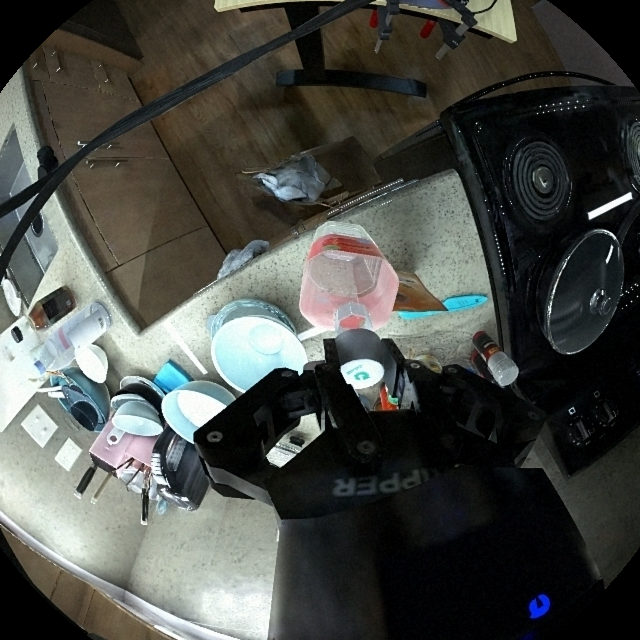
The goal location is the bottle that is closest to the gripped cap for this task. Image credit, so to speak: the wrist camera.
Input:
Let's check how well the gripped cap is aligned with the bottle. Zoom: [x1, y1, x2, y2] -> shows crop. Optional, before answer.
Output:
[300, 290, 400, 390]
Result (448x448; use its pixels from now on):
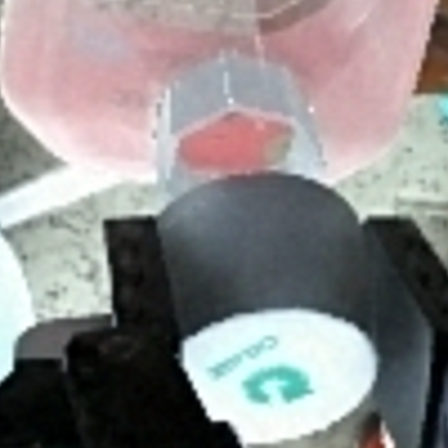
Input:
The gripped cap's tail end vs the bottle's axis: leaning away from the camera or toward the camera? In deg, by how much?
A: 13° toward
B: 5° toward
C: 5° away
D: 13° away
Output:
D
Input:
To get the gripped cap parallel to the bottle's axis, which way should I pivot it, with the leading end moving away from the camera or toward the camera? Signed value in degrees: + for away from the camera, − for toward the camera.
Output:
13
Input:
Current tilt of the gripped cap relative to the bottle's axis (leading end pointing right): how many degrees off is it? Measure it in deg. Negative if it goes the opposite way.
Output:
0
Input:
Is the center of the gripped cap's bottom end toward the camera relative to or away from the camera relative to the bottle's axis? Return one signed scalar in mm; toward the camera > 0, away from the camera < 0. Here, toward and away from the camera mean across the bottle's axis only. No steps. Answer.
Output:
-0.3
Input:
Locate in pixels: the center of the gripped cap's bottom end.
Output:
(251, 253)
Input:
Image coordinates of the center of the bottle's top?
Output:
(240, 179)
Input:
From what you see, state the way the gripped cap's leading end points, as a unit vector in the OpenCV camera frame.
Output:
[-0.01, -0.65, 0.76]
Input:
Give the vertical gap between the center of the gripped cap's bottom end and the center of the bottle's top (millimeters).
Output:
20.8
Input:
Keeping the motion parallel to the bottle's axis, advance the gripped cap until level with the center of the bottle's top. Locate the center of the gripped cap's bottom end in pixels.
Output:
(241, 181)
